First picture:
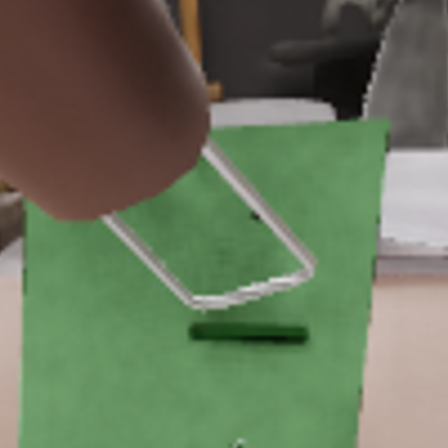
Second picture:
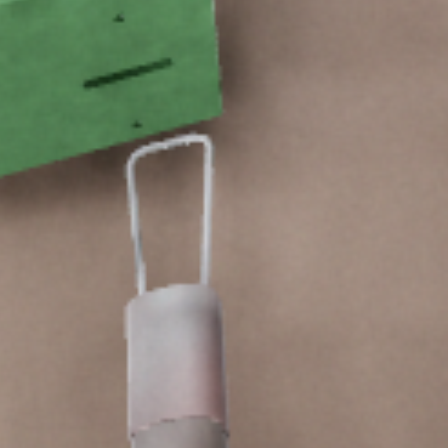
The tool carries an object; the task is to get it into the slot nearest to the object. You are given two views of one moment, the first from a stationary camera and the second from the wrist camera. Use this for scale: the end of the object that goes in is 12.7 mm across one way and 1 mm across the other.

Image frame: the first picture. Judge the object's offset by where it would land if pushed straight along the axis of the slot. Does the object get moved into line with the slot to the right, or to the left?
left
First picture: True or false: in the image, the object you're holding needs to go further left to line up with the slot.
True
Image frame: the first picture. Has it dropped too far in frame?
No
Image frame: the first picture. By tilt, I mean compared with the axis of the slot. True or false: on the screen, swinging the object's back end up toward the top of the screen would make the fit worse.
True
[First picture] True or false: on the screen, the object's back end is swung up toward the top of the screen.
True
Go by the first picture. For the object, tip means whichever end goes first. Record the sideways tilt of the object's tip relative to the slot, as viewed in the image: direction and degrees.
Right, 13°
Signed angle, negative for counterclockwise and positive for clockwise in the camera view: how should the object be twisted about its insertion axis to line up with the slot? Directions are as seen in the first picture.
14°
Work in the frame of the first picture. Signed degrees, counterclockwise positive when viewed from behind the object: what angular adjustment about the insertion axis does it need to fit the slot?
-14
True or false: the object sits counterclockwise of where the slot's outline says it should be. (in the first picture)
True.
